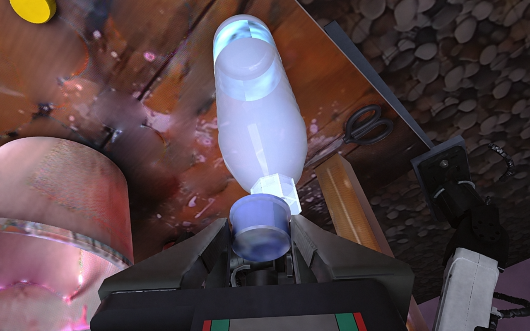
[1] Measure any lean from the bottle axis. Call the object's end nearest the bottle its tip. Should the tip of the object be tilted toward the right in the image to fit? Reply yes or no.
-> no
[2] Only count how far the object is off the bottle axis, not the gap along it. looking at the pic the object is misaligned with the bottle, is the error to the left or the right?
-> to the left
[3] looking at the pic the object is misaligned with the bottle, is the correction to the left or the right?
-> to the right
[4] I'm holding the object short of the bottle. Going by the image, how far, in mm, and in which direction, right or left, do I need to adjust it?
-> 9.8 mm, right
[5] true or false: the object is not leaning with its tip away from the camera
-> false
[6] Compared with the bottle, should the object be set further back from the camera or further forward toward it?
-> Further back
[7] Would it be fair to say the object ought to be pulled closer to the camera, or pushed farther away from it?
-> pushed
